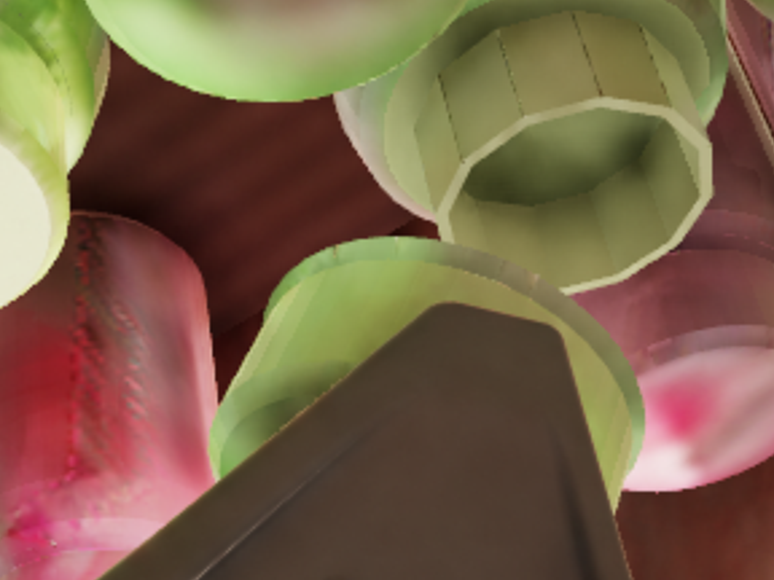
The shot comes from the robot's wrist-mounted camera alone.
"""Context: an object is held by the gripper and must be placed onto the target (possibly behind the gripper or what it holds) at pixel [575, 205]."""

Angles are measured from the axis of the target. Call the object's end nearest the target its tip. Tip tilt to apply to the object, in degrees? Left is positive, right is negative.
+25°
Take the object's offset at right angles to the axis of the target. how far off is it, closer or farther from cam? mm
closer, 8.8 mm
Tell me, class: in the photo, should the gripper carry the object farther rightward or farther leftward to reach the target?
It should carry it farther rightward.
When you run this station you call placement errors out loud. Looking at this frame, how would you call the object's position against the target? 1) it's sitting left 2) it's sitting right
1
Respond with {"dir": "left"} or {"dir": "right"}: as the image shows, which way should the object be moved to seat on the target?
{"dir": "right"}
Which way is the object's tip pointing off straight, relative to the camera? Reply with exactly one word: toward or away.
away
